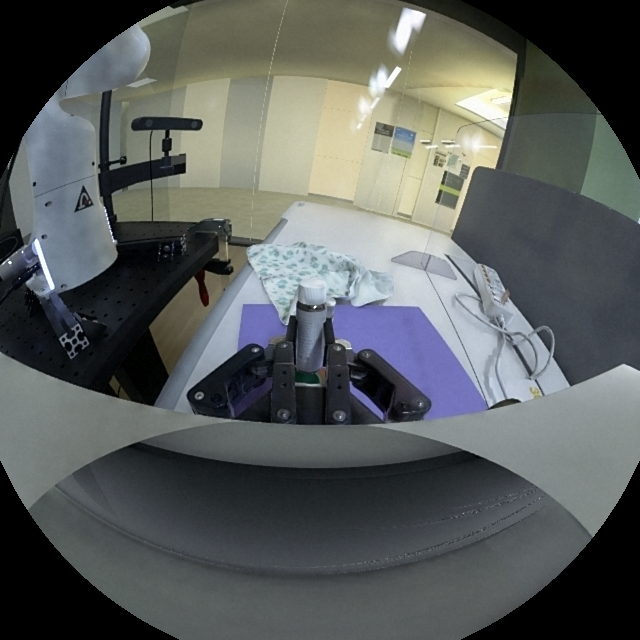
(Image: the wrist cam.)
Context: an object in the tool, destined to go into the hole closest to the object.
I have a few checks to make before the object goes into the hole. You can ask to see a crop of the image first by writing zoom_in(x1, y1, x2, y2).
zoom_in(220, 230, 400, 410)
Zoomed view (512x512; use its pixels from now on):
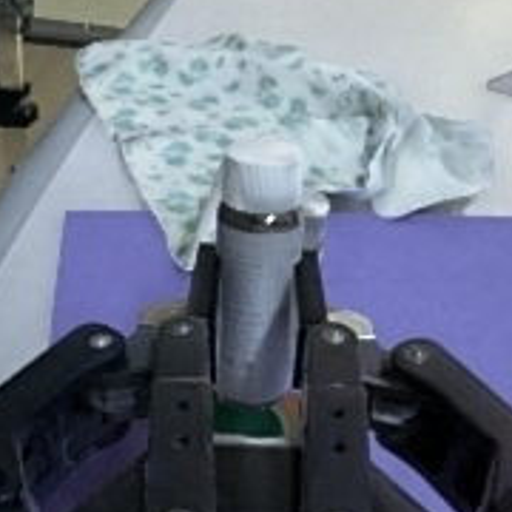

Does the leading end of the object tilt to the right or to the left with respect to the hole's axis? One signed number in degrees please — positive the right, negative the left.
6.5

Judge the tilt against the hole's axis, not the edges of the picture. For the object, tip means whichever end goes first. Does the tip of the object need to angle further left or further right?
Further left

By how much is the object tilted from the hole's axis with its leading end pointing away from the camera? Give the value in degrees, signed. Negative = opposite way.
-12.0
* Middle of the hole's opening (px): (244, 428)
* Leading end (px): (251, 389)
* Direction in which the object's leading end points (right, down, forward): [-0.06, 0.89, 0.44]
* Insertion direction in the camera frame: [-0.16, 0.77, 0.62]
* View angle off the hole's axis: 36.8°
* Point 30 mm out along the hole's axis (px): (255, 370)
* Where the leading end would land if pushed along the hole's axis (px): (244, 426)
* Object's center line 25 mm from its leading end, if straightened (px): (262, 334)
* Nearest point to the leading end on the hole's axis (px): (251, 390)
